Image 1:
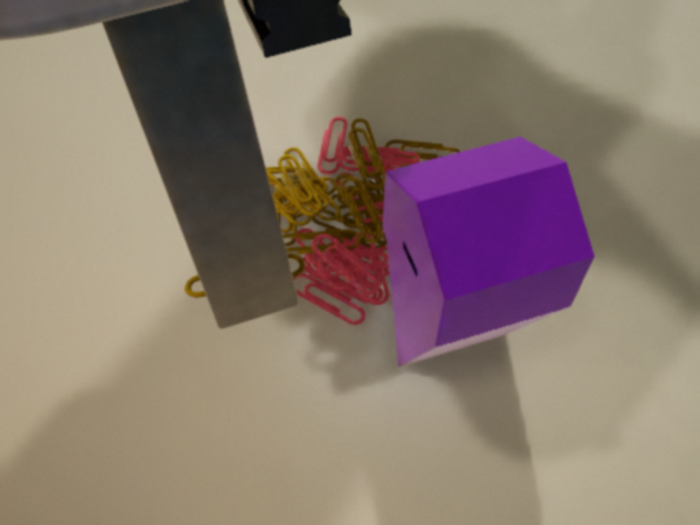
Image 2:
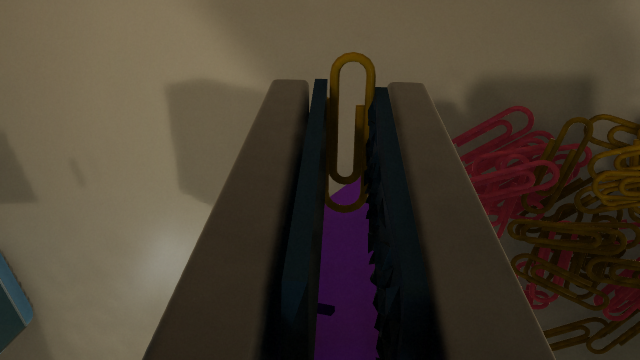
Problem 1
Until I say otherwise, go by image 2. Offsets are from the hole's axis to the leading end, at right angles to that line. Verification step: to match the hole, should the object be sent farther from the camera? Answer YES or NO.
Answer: YES
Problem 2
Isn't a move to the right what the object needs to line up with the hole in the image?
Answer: No
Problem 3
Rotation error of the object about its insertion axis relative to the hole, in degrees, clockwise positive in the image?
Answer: -11
